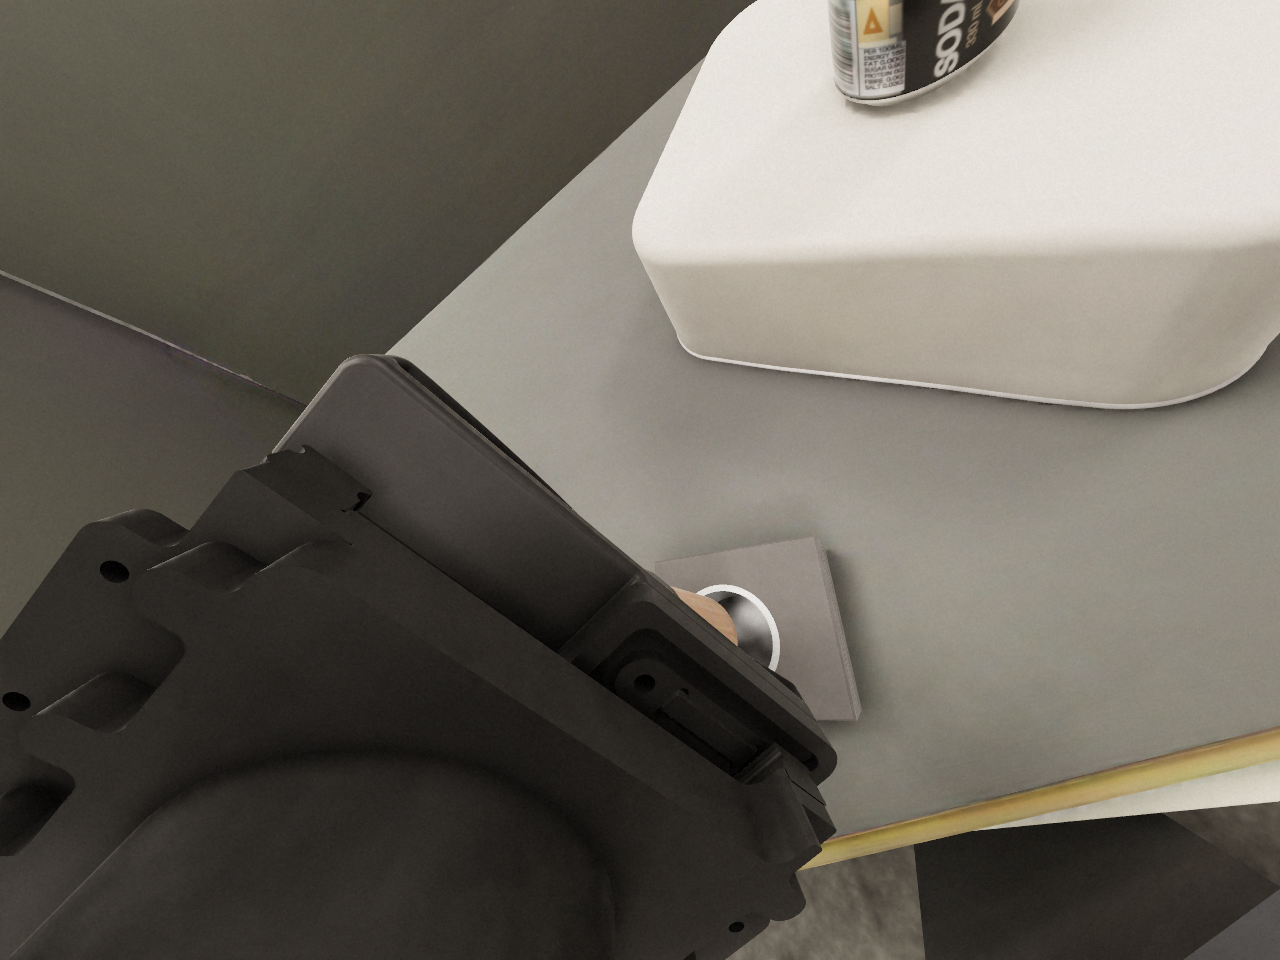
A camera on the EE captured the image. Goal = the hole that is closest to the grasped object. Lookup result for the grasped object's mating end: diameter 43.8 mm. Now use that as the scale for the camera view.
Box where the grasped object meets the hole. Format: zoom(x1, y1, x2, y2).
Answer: zoom(590, 470, 860, 740)
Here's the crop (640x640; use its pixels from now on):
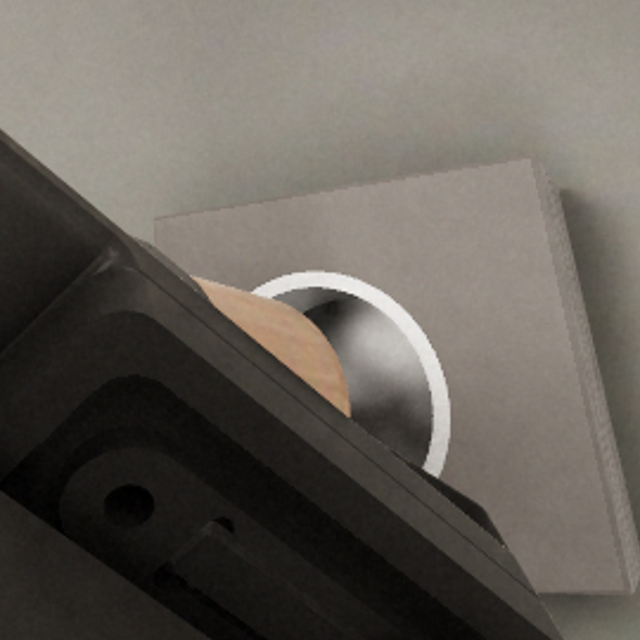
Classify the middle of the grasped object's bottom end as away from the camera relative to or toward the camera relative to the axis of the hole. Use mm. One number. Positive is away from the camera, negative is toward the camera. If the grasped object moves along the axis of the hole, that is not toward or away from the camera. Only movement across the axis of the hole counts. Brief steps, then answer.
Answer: Leading end at (248, 403), hole at (316, 403)
Gap along the axis ≈ 1.6 mm
Pushed straight in, it lands at (251, 403)
Its miss has a component of 65.6 px away from the camera
Scale that way ≈ 4.57 px/mm
Offset = 65.6 / 4.57 = 14.4 mm
So: 14.4
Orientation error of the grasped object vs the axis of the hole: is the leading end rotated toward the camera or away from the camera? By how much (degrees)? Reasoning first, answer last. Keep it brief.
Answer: Leading end at (248, 403)
10 mm back along its center line: (228, 401)
If it were straight, that would be at (229, 402)
The difference has a component of 0.6 px away from the camera
At about 4.58 px/mm, that's 0.6 / 4.58 = 0.1 mm
Its tail end leans asin(0.1 / 10) = 1° that way, so its leading end points toward the camera
So: toward, 1°
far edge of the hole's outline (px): (212, 401)
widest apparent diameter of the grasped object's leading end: 224 px
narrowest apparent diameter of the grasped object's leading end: 193 px
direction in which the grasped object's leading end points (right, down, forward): [0.50, 0.33, 0.80]
